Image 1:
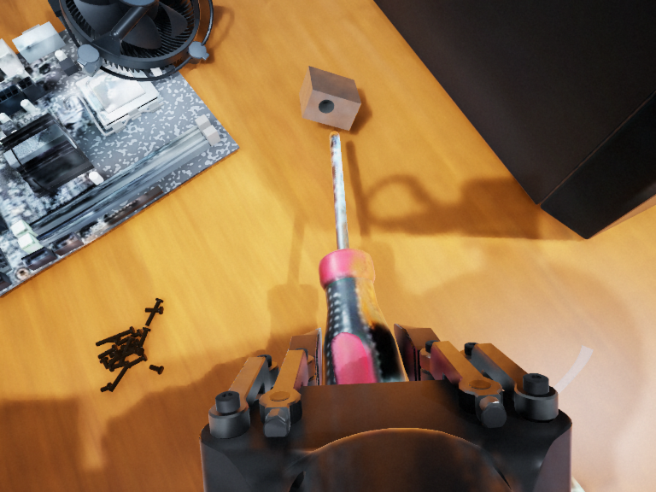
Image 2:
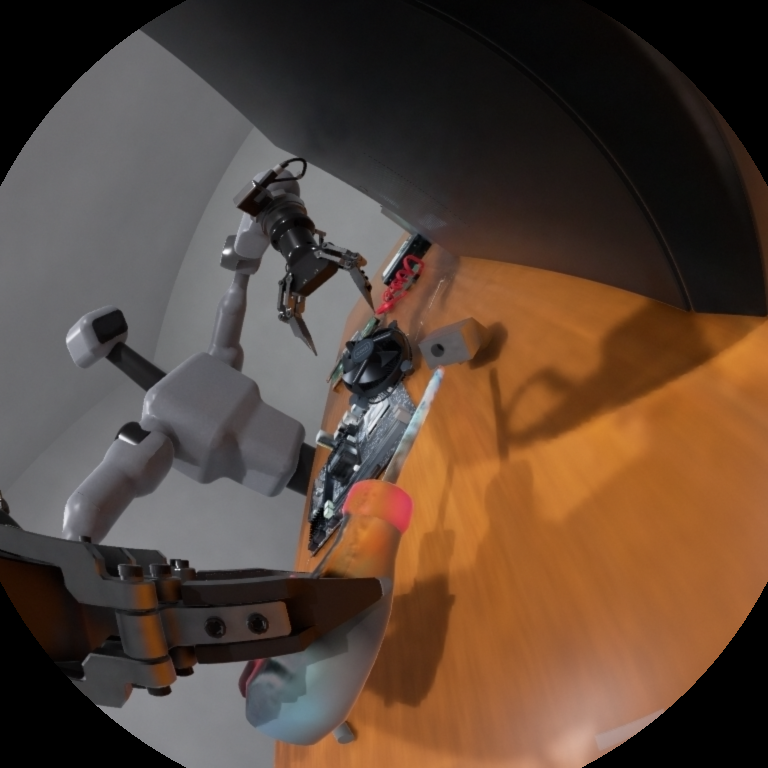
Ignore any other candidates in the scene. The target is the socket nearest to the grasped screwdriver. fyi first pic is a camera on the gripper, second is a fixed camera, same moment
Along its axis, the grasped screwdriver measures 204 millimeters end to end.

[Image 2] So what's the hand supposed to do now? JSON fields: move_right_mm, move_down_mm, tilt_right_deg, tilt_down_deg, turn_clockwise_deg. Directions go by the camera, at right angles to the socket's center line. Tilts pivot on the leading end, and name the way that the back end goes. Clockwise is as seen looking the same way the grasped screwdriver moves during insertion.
{"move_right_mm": -9.0, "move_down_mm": -3.5, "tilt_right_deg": -10, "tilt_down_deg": -8, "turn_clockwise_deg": 0}
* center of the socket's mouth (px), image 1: (326, 106)
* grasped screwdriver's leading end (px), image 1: (334, 133)
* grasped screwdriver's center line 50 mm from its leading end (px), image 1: (342, 194)
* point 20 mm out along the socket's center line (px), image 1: (329, 122)
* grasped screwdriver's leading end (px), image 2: (440, 368)
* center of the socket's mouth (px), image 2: (437, 350)
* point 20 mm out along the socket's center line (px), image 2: (427, 361)
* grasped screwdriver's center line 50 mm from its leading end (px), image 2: (423, 422)
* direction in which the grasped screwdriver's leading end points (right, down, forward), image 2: [0.32, -0.60, 0.73]
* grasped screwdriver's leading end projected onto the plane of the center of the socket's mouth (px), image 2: (449, 357)
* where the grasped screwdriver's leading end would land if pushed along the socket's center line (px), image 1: (331, 118)
